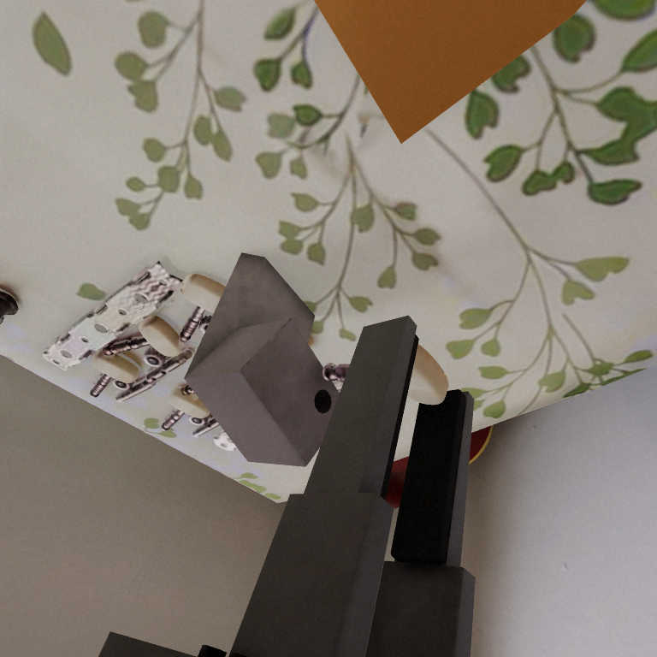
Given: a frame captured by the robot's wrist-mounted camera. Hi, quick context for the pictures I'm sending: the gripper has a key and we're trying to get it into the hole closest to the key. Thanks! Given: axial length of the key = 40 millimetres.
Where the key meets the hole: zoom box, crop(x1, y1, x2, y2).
crop(260, 300, 400, 440)
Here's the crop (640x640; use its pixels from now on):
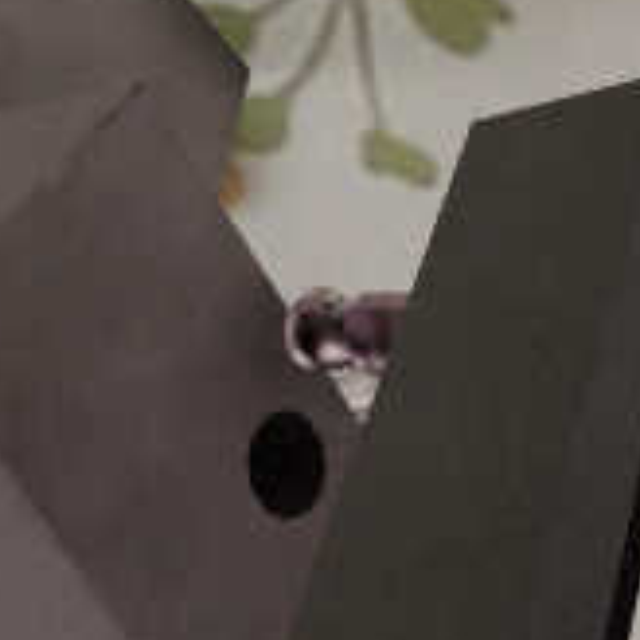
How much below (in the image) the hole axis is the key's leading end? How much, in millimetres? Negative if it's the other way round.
-9
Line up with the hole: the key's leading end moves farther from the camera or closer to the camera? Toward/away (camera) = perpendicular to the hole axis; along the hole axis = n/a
closer
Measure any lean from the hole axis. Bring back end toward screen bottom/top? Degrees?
Toward screen top, 4°
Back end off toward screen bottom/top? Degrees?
Toward screen bottom, 4°
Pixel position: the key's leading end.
(310, 331)
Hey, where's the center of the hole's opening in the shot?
(287, 464)
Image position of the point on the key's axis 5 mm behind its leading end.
(364, 331)
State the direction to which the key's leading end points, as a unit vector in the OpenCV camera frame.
[-0.71, 0.06, 0.70]
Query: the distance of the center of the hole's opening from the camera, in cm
15.9 cm
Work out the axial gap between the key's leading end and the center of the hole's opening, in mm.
1 mm
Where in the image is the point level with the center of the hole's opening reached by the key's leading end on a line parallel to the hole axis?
(301, 332)
